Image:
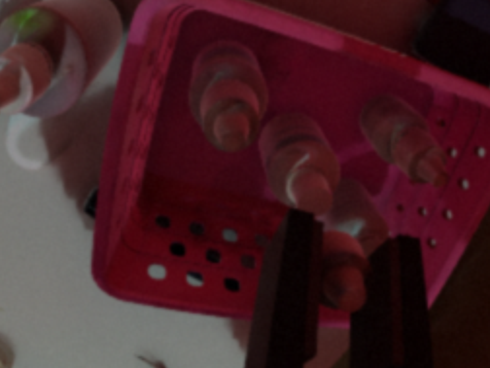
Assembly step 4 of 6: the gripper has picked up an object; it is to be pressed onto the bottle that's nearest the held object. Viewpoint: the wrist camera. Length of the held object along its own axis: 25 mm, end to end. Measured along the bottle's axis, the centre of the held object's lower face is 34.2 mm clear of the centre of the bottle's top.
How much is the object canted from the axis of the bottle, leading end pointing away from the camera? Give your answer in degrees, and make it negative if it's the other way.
16

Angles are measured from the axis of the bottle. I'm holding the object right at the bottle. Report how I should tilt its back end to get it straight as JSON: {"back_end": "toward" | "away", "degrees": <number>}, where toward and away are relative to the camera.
{"back_end": "away", "degrees": 16}

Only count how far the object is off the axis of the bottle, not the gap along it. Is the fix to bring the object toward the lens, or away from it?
Away from the lens, 3 mm.

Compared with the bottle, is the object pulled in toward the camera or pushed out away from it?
Pulled in

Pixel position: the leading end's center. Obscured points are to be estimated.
(330, 260)

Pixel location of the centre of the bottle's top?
(315, 202)

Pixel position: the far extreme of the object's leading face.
(341, 285)

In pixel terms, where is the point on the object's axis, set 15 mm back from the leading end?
(342, 282)

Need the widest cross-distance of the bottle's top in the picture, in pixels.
36

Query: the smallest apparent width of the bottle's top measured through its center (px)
29

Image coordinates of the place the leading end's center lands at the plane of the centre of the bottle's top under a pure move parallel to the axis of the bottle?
(306, 200)

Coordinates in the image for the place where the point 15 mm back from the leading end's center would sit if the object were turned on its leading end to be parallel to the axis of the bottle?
(344, 294)
